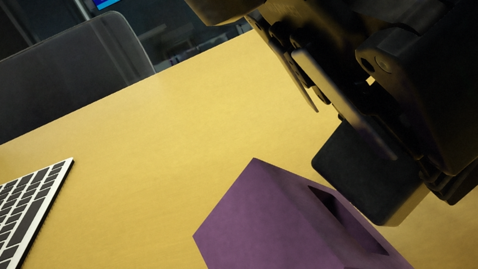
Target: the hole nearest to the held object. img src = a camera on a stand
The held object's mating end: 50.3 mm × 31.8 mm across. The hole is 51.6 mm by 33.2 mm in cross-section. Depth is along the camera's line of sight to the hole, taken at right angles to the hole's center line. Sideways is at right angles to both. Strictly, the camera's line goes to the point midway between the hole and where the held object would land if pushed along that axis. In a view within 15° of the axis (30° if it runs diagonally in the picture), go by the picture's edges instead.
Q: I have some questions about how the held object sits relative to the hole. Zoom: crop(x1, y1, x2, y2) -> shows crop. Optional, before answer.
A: crop(230, 59, 440, 269)
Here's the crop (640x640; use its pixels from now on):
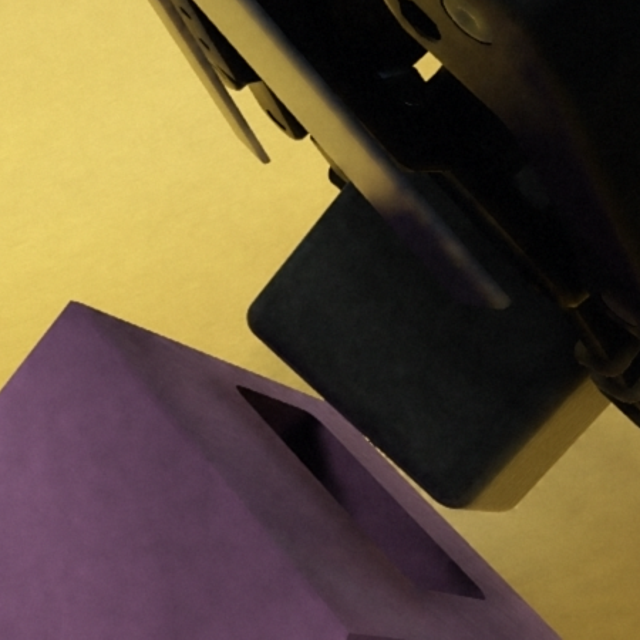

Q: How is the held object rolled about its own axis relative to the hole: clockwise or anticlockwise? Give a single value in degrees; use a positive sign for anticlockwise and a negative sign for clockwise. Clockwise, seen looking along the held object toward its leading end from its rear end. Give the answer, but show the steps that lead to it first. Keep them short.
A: Across its leading end, its midline runs from (271, 333) to (471, 517)
Matched to the hole, that would run from (279, 337) to (464, 516)
So it's rolled about 8° anticlockwise
=> 8

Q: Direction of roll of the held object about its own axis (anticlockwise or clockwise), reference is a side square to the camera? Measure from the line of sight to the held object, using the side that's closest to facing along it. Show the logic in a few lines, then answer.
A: Across its leading end, its midline runs from (271, 333) to (471, 517)
Square to the camera, that would run from (258, 332) to (479, 513)
So it's rolled about 19° clockwise
=> Clockwise

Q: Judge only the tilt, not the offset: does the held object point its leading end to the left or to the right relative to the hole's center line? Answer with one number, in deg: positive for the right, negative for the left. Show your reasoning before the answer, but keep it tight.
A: Leading end at (364, 419)
30 mm back along its center line: (476, 287)
If it were straight, that would be at (479, 289)
The difference has a component of 3.3 px to the left
At about 6.21 px/mm, that's 3.3 / 6.21 = 0.5 mm
Its rear end leans asin(0.5 / 30) = 1° that way, so its leading end points to the right
=> 1

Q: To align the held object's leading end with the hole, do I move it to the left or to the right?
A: Right

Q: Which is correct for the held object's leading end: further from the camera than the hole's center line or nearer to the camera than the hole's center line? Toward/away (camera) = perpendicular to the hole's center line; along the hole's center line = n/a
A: Nearer

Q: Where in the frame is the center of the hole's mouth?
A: (356, 487)

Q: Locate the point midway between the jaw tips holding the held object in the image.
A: (570, 311)

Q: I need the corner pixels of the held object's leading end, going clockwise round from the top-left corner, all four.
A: (235, 321), (304, 344), (497, 519), (442, 516)

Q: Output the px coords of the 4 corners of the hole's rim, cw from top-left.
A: (228, 380), (313, 413), (493, 602), (414, 587)

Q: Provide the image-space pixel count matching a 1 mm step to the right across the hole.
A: 5.7

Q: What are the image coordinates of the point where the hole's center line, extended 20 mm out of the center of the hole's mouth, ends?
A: (427, 409)

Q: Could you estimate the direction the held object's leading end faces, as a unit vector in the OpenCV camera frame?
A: [-0.57, 0.79, 0.23]

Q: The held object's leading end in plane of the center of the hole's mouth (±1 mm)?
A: No

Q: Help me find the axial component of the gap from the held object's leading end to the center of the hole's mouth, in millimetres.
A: 13.3 mm

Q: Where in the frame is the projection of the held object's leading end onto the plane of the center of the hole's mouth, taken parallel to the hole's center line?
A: (315, 473)

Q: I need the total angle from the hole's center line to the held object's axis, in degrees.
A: 1 degree
